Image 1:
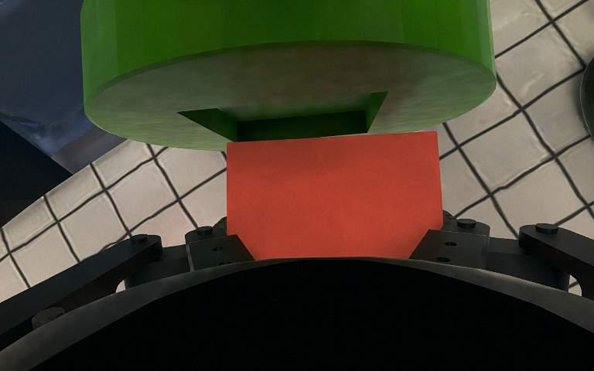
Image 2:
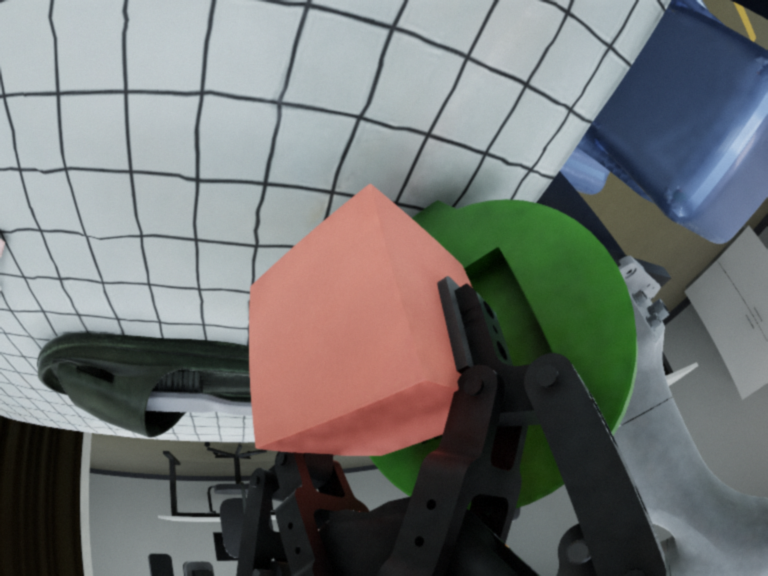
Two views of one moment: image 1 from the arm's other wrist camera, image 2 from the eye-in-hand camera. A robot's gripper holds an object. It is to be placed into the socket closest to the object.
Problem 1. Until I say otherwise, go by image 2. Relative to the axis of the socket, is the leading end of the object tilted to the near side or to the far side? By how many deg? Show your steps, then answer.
Leading end at (424, 361)
50 mm back along its center line: (347, 333)
If it were straight, that would be at (344, 334)
The difference has a component of 2.3 px to the near side
At about 1.86 px/mm, that's 2.3 / 1.86 = 1.2 mm
Its rear end leans asin(1.2 / 50) = 1° that way, so its leading end points to the far side
Final answer: 1 degree to the far side
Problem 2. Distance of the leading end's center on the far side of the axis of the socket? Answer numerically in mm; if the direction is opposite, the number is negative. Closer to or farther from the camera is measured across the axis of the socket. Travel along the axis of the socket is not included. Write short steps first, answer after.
Image 2: leading end at (424, 361), socket at (463, 344)
Image 1: leading end at (328, 151), socket at (292, 124)
Let g be the gap along the axis, d the offset away from image 2's camera, and s the offset downward in image 2
s ≈ 13.8 mm
In image 2 it looks 12.9 mm out along the axis: 0.52 g + 0.85 d - 0.07 s = 12.9
In image 1 it looks 12.1 mm out along the axis: 0.98 g + 0.13 d - 0.17 s = 12.1
Solving: g = 13.7 mm, d = 7.9 mm
Final answer: 7.9
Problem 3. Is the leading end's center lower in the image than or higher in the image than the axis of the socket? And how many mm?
13.8 mm lower
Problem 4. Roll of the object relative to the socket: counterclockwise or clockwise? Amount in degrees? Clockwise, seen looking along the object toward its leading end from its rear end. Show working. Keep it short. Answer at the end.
Across its leading end, its midline runs from (406, 298) to (444, 434)
Matched to the socket, that would run from (405, 299) to (445, 434)
So it's rolled about 1° clockwise
Final answer: 1 degree clockwise
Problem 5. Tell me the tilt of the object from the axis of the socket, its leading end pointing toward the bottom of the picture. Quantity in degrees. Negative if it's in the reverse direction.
1
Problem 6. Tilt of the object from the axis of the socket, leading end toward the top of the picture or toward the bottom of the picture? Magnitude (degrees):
1 degree down
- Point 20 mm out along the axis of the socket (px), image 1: (295, 169)
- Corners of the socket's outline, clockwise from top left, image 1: (175, 112), (388, 91), (367, 133), (237, 144)
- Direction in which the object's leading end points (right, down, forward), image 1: [-0.04, -1.00, 0.04]
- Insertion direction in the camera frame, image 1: [-0.07, -1.00, 0.04]
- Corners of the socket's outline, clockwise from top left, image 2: (389, 316), (499, 245), (565, 381), (422, 444)
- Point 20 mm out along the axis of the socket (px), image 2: (441, 334)
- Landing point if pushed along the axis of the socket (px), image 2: (440, 366)
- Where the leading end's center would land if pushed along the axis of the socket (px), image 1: (326, 119)
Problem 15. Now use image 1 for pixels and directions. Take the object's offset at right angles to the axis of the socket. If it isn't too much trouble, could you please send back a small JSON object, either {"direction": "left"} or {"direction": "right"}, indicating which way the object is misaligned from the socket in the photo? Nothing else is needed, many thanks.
{"direction": "right"}
